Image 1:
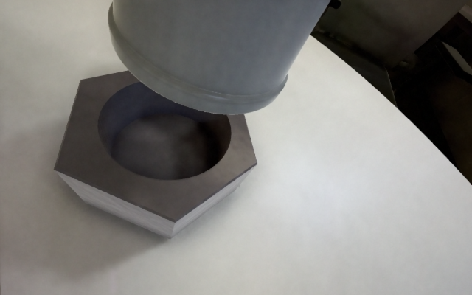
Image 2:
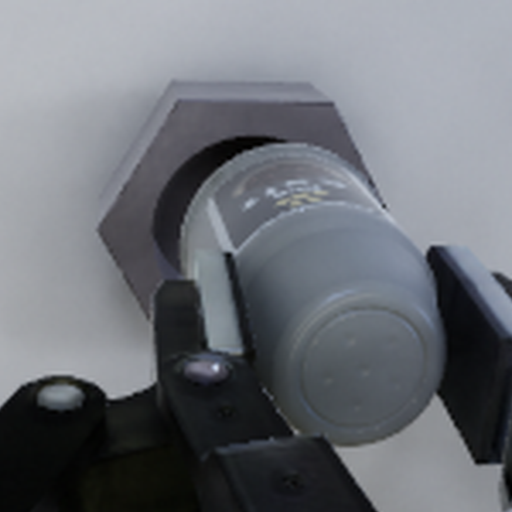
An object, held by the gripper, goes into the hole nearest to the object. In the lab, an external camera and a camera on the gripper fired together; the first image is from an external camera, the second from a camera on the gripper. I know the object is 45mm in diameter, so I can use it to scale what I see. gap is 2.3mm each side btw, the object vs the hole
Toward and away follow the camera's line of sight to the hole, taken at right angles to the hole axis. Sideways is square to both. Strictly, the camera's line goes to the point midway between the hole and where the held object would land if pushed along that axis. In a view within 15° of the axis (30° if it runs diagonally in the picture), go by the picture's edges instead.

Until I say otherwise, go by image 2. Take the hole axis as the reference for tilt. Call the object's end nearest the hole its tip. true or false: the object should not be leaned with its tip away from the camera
true

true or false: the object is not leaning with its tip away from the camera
false

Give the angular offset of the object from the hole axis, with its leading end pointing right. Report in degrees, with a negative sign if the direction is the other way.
-1

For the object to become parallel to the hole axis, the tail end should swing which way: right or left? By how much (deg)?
left, 1 degree

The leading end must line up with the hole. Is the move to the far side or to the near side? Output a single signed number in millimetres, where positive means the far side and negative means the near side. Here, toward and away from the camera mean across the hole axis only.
6

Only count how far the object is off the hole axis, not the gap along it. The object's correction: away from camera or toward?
Away from the camera.

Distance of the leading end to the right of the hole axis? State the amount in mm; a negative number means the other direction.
6
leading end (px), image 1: [207, 53]
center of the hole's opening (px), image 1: [171, 122]
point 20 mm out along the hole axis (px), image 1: [175, 82]
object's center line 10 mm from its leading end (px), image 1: [217, 16]
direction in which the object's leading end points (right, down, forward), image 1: [-0.35, 0.52, 0.78]
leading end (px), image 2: [282, 244]
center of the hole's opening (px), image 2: [250, 232]
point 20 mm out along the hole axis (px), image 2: [261, 258]
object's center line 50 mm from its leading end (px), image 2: [332, 322]
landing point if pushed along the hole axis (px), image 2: [261, 203]
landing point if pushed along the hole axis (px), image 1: [191, 127]

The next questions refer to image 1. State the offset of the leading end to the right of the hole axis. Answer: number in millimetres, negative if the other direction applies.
8

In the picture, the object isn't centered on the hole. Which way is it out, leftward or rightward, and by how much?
Rightward, 8 mm
